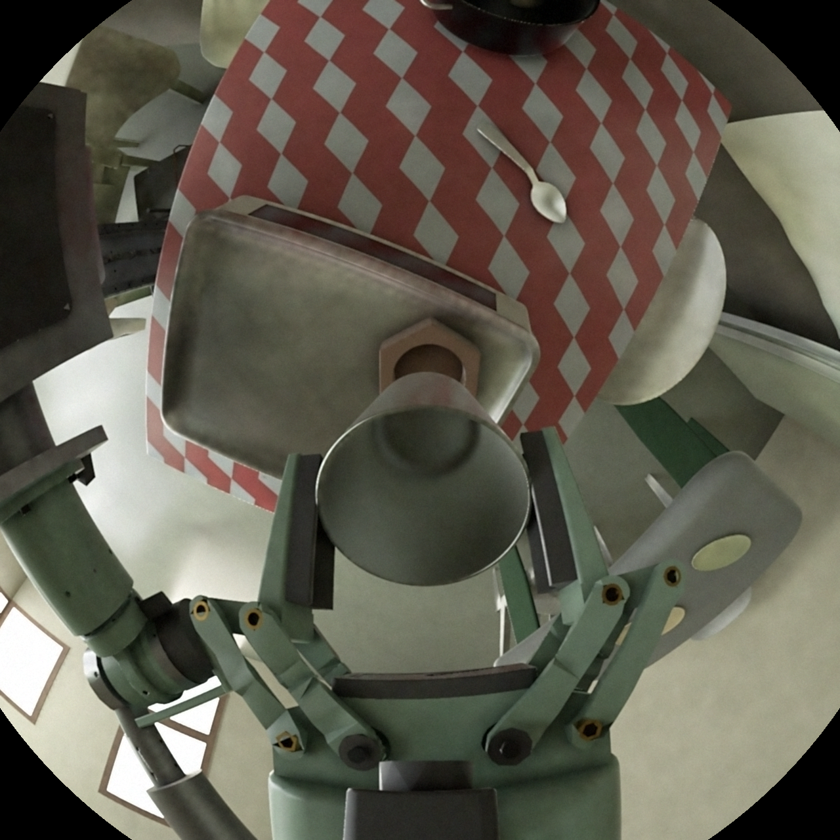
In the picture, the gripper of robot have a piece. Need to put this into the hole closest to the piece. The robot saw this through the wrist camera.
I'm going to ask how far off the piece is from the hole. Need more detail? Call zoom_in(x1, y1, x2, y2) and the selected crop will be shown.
zoom_in(320, 260, 680, 620)
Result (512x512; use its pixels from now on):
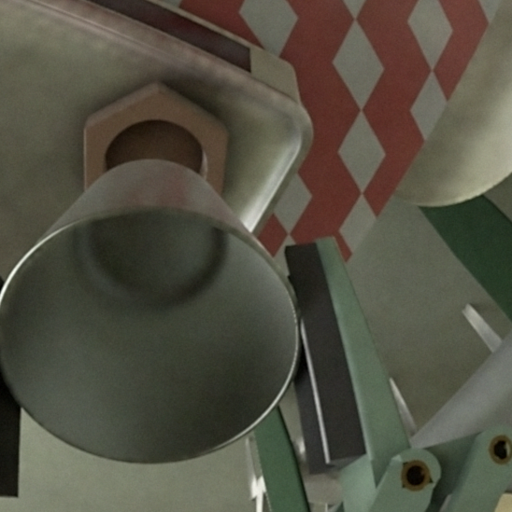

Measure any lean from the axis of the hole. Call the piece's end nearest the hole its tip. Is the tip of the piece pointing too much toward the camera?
No

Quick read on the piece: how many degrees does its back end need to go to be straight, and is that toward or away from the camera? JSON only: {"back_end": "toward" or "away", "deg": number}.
{"back_end": "away", "deg": 9}

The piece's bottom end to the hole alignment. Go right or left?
Right

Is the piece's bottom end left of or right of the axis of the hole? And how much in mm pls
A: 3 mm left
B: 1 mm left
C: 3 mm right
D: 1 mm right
A

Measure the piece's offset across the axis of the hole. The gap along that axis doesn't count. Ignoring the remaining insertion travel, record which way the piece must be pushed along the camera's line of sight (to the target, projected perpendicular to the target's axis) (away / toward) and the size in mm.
Away, 20 mm

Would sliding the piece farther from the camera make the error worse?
No

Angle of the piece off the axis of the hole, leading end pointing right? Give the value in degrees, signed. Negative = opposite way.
1

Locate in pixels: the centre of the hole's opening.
(154, 169)

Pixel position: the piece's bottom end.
(150, 234)

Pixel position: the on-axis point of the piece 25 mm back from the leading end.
(150, 263)

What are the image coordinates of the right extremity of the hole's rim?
(207, 167)

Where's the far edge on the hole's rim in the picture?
(157, 216)

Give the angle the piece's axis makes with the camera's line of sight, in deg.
21

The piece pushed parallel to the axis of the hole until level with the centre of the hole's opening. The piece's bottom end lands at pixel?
(147, 136)
